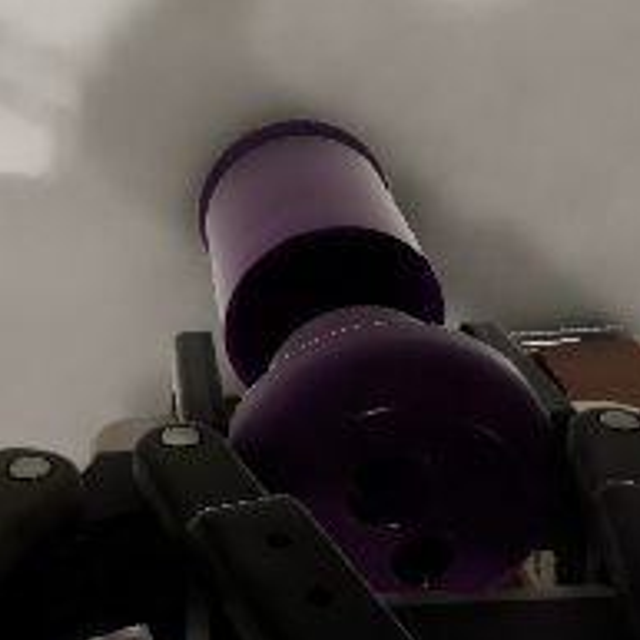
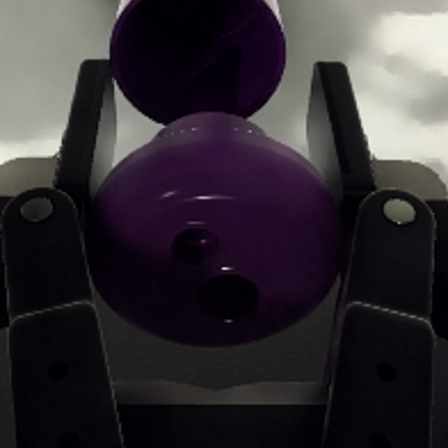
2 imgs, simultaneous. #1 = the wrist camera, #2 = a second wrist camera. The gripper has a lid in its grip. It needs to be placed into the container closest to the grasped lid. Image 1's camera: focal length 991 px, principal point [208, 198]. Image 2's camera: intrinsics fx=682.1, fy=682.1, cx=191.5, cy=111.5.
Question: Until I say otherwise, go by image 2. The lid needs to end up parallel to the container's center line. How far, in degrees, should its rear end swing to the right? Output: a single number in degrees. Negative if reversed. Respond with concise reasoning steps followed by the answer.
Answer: Leading end at [211, 171]
30 mm back along its center line: [215, 277]
If it were straight, that would be at [211, 277]
The difference has a component of 3.4 px to the right
At about 5.88 px/mm, that's 3.4 / 5.88 = 0.6 mm
Its rear end leans asin(0.6 / 30) = 1° that way, so its leading end points to the left
=> -1

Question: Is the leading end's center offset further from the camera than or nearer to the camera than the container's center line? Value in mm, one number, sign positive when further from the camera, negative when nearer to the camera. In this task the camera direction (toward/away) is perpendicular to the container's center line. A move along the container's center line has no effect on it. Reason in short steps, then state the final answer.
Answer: Image 2: leading end at [211, 171], container at [197, 58]
Image 1: leading end at [357, 386], container at [334, 326]
Let g be the gap along the axis, d the offset away from image 2's camera, and s the offset to the right in image 2
s ≈ 3.2 mm
In image 2 it looks 23.3 mm out along the axis: 0.46 g + 0.89 d - 0.02 s = 23.3
In image 1 it looks 9.8 mm out along the axis: 0.56 g - 0.78 d - 0.29 s = 9.8
Solving: g = 32.4 mm, d = 9.5 mm
=> 9.5

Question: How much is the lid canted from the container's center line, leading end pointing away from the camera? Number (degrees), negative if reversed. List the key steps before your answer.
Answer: If it were straight, the lid would be seen about 37° from end-on
It's seen about 37° from end-on
Its rear end leans 37 - 37 = 0°
=> 0

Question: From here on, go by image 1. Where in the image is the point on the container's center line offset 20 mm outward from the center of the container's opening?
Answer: [356, 388]

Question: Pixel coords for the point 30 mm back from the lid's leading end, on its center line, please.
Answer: [401, 521]

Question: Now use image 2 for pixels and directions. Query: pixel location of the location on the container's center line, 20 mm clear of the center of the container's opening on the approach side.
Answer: [196, 100]

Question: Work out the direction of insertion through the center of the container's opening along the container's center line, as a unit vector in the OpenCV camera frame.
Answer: [0.02, -0.53, 0.85]

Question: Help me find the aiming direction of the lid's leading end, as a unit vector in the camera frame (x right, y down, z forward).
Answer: [0.00, -0.53, 0.85]

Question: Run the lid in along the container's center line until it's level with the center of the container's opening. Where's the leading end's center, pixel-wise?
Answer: [210, 92]

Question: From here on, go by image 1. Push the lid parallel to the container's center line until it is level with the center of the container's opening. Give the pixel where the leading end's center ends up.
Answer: [320, 283]
